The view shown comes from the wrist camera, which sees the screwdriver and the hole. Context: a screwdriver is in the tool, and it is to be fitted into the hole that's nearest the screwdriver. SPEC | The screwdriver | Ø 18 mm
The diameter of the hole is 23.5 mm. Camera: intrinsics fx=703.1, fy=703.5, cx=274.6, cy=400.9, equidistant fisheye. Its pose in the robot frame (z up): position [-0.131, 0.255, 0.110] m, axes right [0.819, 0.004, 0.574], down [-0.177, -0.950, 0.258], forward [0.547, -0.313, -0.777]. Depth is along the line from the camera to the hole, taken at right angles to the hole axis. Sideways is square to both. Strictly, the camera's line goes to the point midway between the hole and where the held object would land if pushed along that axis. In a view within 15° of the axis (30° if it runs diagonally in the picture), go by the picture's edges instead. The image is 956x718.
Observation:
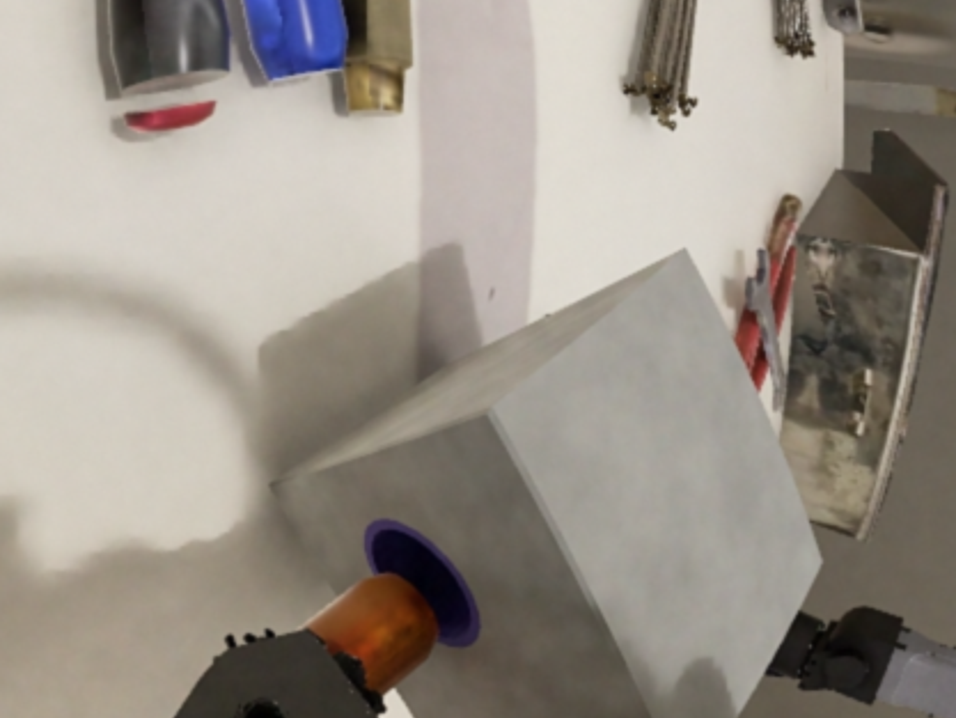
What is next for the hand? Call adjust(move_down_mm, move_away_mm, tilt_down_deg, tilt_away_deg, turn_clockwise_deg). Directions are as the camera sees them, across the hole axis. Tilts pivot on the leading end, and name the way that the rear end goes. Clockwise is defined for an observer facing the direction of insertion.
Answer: adjust(-1.7, -1.8, 0, -2, 0)
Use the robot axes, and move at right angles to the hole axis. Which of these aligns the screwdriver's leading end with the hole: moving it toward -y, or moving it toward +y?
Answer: +y
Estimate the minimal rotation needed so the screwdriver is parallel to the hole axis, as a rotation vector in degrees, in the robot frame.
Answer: [0, 1, -1]
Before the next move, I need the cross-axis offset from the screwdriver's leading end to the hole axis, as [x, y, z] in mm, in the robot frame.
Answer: [-0.8, 2.3, -0.2]
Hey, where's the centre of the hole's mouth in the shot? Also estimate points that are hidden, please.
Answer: (419, 585)
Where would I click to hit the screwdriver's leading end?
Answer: (409, 606)
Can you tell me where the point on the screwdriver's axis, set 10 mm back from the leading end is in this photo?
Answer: (364, 643)
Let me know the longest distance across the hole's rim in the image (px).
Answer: 135 px
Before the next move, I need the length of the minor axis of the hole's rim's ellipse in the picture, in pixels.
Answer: 61 px
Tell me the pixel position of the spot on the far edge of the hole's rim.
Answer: (397, 604)
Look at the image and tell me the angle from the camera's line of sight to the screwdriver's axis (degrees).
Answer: 68 degrees
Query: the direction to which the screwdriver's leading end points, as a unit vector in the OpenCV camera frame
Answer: [0.78, -0.48, 0.40]
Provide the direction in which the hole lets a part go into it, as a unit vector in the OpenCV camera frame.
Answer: [0.78, -0.47, 0.42]
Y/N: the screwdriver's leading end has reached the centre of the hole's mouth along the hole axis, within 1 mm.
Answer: no
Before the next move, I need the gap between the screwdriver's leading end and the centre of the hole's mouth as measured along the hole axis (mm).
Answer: 3.1 mm
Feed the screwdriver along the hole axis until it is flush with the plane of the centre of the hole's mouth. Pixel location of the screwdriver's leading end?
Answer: (421, 596)
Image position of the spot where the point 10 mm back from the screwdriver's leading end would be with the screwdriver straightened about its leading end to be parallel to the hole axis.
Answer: (365, 642)
